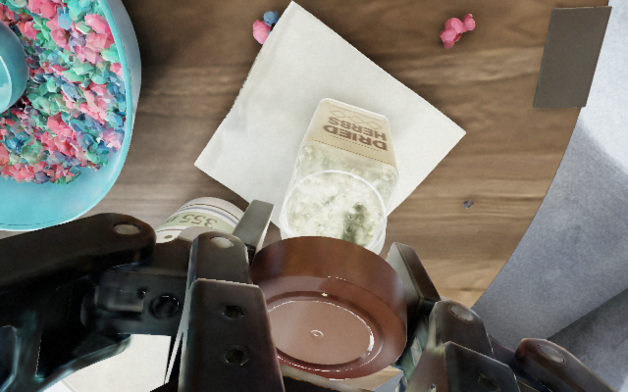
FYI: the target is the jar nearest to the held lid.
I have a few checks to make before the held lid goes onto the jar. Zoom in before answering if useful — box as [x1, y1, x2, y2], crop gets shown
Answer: [180, 122, 450, 392]
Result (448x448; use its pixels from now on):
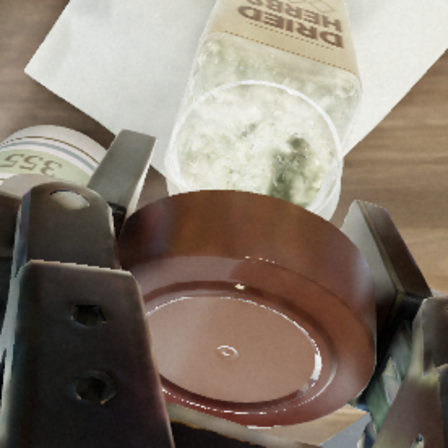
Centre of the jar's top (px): [252, 184]
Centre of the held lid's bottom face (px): [237, 287]
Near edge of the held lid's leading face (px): [250, 189]
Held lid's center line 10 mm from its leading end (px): [228, 339]
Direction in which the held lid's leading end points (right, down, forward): [0.14, -0.60, 0.79]
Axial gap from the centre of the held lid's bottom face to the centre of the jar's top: 36.1 mm
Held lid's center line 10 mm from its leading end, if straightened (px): [230, 332]
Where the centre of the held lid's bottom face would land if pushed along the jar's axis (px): [252, 174]
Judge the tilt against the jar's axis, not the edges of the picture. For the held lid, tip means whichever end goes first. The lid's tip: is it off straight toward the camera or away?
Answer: Toward, by 10°.
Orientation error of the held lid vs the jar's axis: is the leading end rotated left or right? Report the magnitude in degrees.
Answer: Right, 1°
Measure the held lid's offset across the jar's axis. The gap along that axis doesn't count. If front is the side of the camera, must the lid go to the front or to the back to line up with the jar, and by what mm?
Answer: To the back, 2.6 mm.
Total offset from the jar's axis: 2.6 mm
